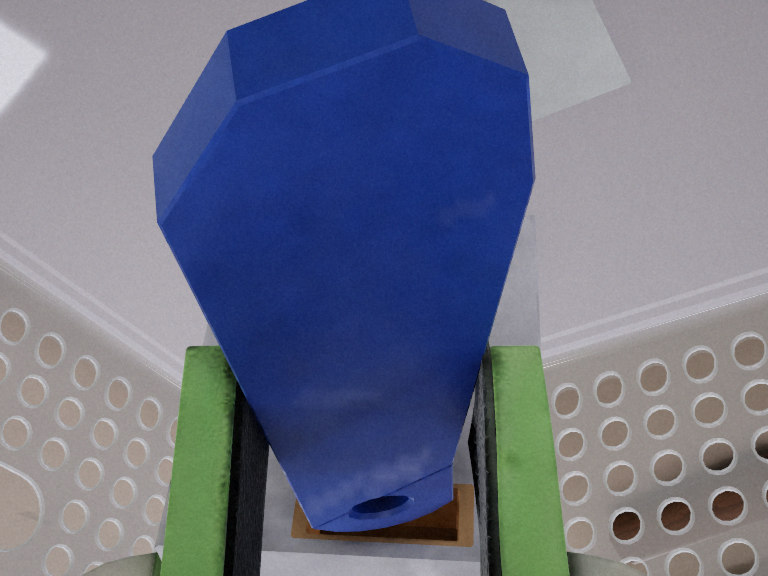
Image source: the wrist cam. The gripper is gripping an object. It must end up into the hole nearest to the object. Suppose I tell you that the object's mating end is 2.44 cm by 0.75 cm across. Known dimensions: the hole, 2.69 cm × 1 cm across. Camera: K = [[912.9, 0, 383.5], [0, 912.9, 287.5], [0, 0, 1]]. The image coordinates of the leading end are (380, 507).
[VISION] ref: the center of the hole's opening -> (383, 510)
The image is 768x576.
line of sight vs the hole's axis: 25 degrees
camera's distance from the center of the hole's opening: 16.7 cm
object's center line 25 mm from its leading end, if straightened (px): (372, 436)
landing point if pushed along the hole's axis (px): (380, 514)
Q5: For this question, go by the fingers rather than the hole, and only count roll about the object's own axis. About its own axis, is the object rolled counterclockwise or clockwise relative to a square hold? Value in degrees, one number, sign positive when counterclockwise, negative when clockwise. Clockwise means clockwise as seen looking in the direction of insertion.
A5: +10
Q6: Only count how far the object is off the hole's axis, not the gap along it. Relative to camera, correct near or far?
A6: Far
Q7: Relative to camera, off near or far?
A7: Near
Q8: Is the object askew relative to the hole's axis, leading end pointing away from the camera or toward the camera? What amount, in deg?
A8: 8 degrees away
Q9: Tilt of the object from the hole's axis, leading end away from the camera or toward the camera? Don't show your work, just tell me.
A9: away
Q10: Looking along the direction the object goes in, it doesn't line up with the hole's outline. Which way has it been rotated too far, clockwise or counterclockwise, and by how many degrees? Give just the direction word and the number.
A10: counterclockwise 14
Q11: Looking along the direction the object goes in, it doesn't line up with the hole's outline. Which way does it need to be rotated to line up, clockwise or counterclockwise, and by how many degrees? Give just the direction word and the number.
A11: clockwise 14
